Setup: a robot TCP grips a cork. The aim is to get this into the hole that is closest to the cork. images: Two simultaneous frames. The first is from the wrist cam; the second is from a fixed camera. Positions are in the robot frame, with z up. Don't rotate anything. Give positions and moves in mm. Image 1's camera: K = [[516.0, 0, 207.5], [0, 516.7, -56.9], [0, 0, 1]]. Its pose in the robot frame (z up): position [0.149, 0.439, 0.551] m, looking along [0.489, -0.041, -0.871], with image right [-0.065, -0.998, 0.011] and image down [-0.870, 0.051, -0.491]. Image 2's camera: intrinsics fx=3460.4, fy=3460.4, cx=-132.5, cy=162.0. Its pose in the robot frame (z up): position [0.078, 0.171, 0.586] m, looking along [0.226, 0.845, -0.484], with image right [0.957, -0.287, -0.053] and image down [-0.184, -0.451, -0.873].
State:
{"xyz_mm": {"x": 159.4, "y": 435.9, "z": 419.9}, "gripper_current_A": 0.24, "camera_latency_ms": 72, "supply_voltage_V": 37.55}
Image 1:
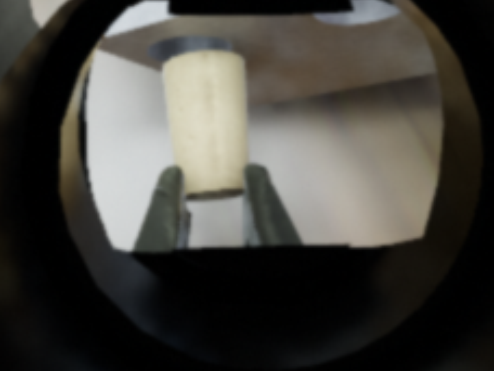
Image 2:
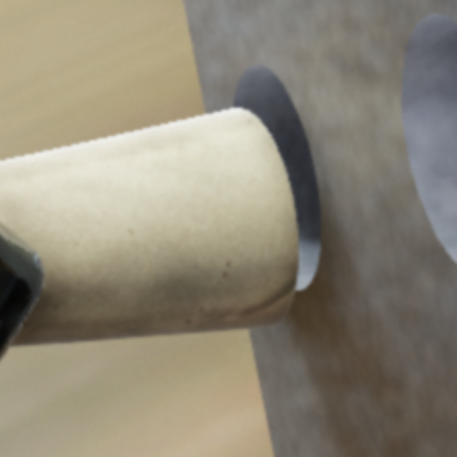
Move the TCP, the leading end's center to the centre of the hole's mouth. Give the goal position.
{"x": 162.9, "y": 439.3, "z": 421.7}
